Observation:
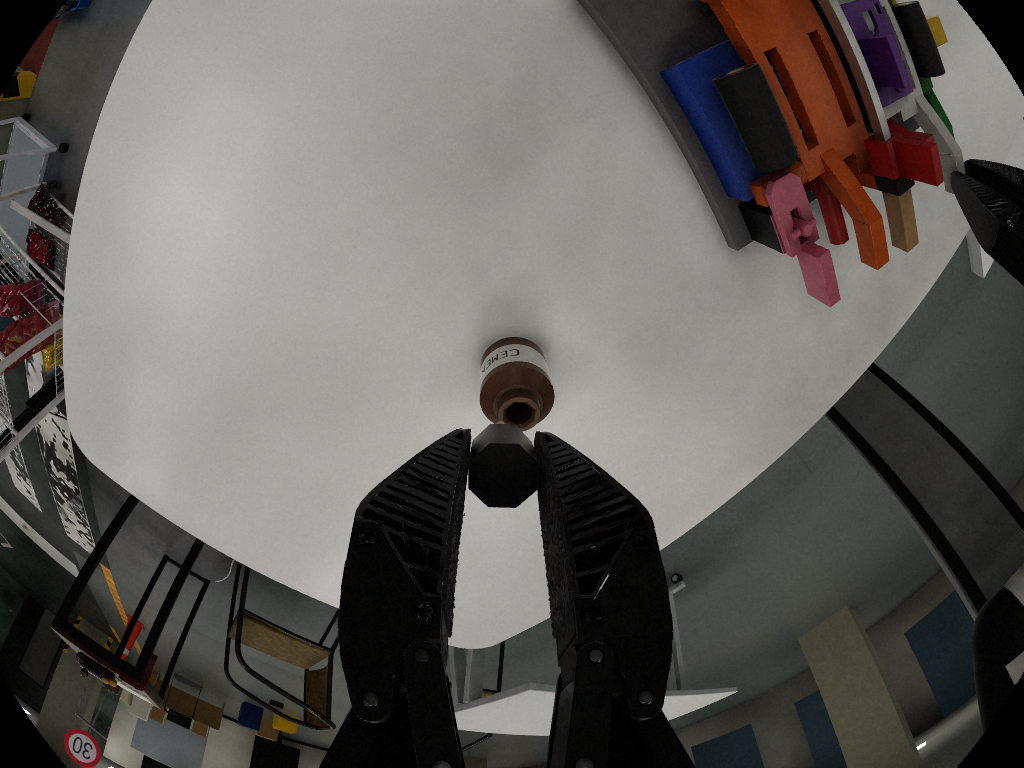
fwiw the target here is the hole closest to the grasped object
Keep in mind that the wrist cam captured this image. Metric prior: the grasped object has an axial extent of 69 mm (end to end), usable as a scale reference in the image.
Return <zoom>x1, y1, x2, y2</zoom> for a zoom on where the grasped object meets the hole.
<zoom>430, 370, 540, 480</zoom>
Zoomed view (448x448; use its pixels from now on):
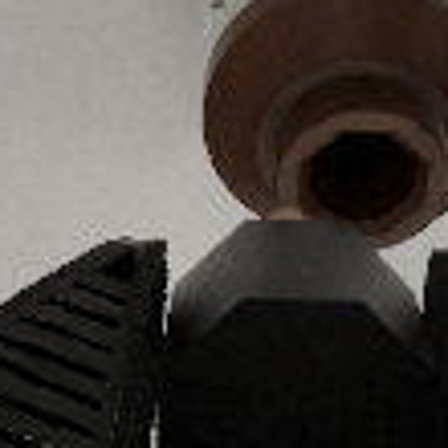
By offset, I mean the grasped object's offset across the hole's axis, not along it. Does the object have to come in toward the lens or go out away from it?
out
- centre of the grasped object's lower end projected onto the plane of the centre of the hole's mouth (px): (284, 177)
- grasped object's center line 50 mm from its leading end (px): (293, 356)
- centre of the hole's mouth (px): (363, 183)
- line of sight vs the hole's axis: 36°
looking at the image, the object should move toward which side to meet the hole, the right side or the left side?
the right side
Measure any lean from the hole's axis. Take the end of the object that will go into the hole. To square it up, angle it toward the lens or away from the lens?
Toward the lens
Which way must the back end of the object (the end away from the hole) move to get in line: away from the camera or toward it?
Away from the camera
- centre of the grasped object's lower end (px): (286, 223)
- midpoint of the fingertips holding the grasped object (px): (297, 280)
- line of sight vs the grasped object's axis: 14°
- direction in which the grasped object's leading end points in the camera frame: [-0.04, -0.14, 0.99]
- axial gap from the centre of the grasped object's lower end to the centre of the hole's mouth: 9 mm
